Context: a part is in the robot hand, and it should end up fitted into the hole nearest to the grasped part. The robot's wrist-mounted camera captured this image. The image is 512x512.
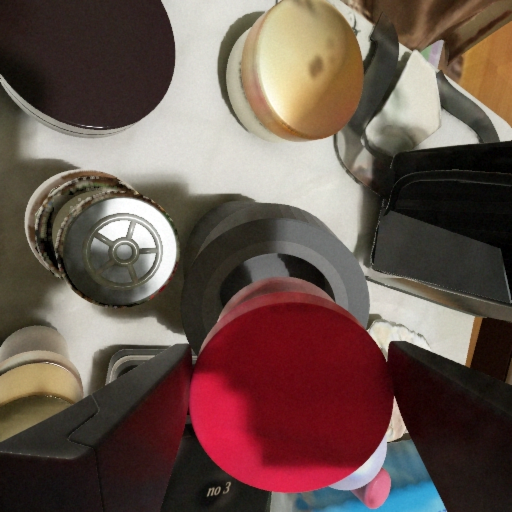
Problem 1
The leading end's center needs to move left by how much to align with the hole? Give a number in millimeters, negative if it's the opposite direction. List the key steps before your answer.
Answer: Leading end at [280, 339], hole at [275, 311]
Gap along the axis ≈ 24.8 mm
Pushed straight in, it lands at [276, 312]
Its miss has a component of 1.5 px right
Scale that way ≈ 2.29 px/mm
Offset = 1.5 / 2.29 = 0.7 mm
Final answer: 0.7
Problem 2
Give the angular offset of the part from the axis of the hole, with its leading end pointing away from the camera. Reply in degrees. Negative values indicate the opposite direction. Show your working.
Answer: If it were straight, the part would be seen about 28° from end-on
It's seen about 22° from end-on
Its tail end leans 28 - 22 = 6° towards the camera, so its leading end points away from the camera
Final answer: 6
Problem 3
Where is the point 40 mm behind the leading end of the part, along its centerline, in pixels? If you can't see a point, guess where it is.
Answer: [289, 395]
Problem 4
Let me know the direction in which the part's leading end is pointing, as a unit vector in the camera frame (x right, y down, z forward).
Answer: [0.00, -0.17, 0.99]
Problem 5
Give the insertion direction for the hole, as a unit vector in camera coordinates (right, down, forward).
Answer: [-0.01, -0.27, 0.96]
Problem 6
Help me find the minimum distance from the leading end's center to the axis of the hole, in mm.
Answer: 0.7 mm
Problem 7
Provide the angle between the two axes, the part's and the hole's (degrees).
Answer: 6 degrees
